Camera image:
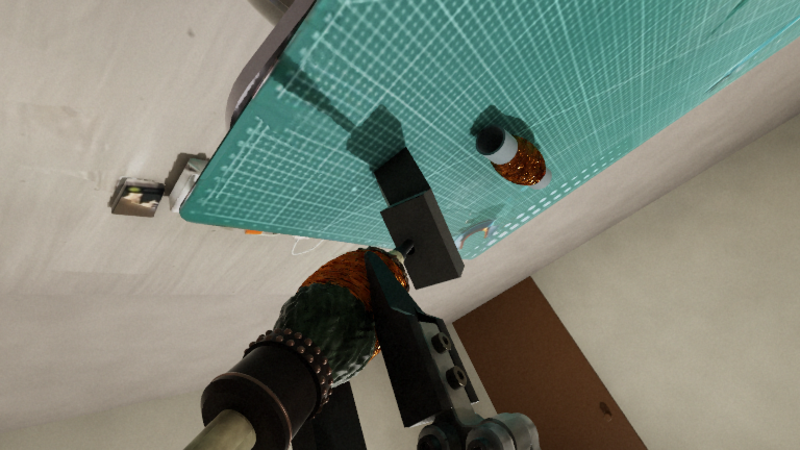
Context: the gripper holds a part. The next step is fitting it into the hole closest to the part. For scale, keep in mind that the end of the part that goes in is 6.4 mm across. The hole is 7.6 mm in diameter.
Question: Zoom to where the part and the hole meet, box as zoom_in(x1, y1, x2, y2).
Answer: zoom_in(340, 200, 450, 310)
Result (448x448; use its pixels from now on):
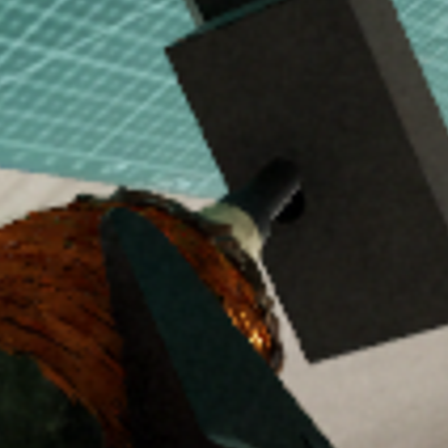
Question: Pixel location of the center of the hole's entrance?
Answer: (282, 201)
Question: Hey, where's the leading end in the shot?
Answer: (283, 175)
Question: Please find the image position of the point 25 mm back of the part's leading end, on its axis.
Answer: (237, 224)
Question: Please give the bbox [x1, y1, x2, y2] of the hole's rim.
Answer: [260, 178, 305, 223]
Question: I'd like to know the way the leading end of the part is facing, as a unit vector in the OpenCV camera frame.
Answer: [0.29, -0.23, 0.93]
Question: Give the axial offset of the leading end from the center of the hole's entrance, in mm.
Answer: 2 mm
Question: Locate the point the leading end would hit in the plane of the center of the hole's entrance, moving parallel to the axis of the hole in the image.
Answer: (286, 172)
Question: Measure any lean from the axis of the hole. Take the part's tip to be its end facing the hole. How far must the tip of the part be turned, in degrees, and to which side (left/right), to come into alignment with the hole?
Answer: 2 degrees, right
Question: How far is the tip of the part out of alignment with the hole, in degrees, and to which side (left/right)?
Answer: 2 degrees, left
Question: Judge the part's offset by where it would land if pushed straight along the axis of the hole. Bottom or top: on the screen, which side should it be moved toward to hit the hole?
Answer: bottom
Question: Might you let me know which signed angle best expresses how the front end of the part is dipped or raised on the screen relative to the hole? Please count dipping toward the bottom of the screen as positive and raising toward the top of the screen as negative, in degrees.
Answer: +3°
